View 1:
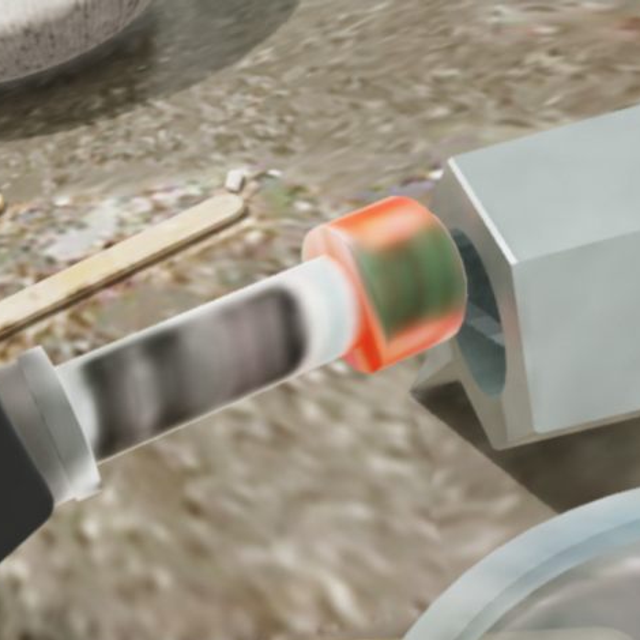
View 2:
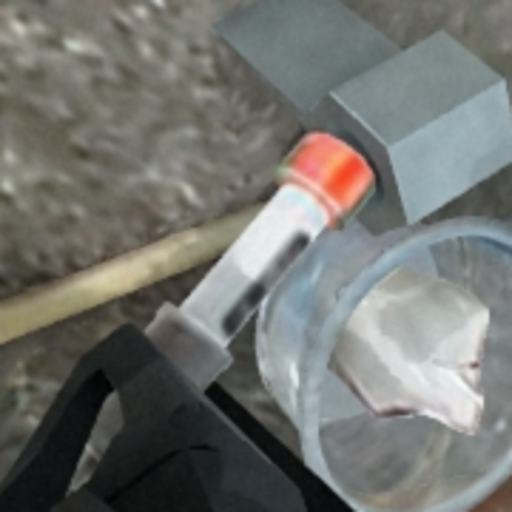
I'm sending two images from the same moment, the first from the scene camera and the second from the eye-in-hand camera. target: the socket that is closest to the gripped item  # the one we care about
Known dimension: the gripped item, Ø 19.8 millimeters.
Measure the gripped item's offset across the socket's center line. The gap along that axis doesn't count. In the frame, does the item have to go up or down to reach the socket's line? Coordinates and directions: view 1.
It has to go down in the frame.
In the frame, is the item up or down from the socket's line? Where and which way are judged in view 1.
It's up from the line in the frame.
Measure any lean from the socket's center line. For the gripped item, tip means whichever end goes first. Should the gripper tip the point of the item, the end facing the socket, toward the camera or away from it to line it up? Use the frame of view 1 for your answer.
Toward the camera
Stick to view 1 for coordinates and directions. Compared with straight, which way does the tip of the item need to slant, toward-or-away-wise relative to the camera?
Toward the camera
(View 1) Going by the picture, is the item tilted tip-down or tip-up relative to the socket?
tip-up
